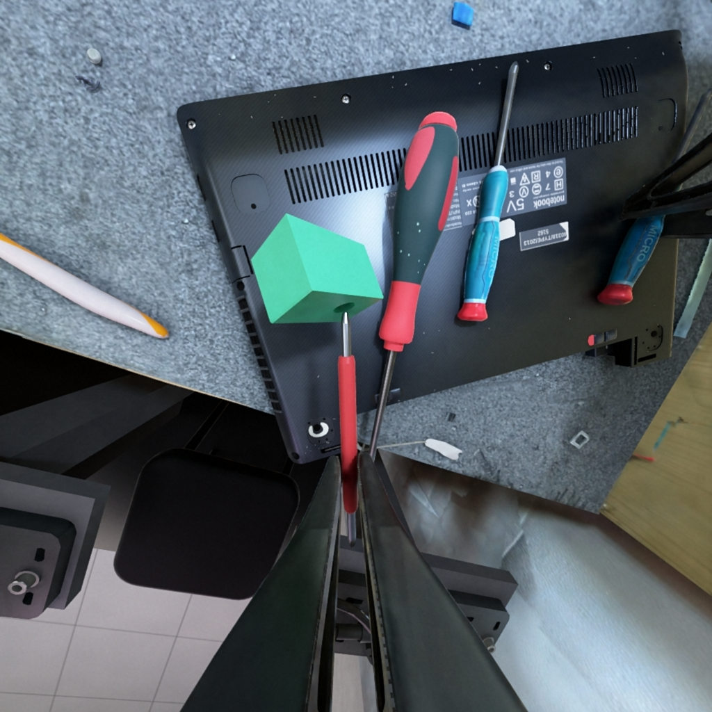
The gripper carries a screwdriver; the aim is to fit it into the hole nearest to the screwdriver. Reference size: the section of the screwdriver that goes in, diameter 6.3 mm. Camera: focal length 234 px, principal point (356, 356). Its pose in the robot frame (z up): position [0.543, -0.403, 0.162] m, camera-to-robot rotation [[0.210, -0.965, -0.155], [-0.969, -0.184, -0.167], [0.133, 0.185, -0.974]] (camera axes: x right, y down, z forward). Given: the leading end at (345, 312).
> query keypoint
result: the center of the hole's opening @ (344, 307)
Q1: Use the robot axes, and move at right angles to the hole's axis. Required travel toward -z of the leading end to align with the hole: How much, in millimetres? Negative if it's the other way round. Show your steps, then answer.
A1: Move to the right ≈ 0.2 mm, along [0.52, -0.85, 0.08]
Move further from the camera ≈ -3.5 mm, along [-0.23, -0.23, -0.94]
z: 0.2 × 0.08 + -3.5 × -0.94 = 3.3 mm
Answer: -3.3

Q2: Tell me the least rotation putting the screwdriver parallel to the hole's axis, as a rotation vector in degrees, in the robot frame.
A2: [-4, 17, 16]

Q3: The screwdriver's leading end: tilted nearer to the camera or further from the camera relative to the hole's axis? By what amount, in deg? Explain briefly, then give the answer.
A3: If it were straight, the screwdriver would be seen about 73° from end-on
It's seen about 89° from end-on
Its tail end leans 89 - 73 = 16° further from the camera, so its leading end points nearer to the camera
Answer: 16° nearer

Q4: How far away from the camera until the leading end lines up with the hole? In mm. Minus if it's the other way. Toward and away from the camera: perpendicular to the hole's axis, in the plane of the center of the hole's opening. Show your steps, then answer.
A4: Leading end at (345, 312), hole at (344, 307)
Gap along the axis ≈ 0.6 mm
Pushed straight in, it lands at (344, 310)
Its miss has a component of 2.9 px further from the camera
Scale that way ≈ 0.84 px/mm
Offset = 2.9 / 0.84 = 3.5 mm
Answer: -3.5

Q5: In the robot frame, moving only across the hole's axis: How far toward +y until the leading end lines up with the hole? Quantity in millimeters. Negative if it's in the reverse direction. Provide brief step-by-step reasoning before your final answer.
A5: Move to the right ≈ 0.2 mm, along [0.52, -0.85, 0.08]
Move further from the camera ≈ -3.5 mm, along [-0.23, -0.23, -0.94]
y: 0.2 × -0.85 + -3.5 × -0.23 = 0.6 mm
Answer: 0.6

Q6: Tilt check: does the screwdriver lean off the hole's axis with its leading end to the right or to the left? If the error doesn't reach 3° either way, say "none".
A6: Right

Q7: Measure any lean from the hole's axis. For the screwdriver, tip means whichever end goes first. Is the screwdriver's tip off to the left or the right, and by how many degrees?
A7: The right, 18°

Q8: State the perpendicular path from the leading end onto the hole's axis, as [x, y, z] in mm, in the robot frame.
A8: [0.9, 0.6, 3.3]

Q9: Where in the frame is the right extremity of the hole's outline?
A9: (355, 303)

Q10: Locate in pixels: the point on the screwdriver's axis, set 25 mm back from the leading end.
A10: (347, 377)

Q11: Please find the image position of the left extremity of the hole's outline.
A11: (333, 311)

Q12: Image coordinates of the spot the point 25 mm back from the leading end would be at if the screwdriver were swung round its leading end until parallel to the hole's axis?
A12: (367, 375)
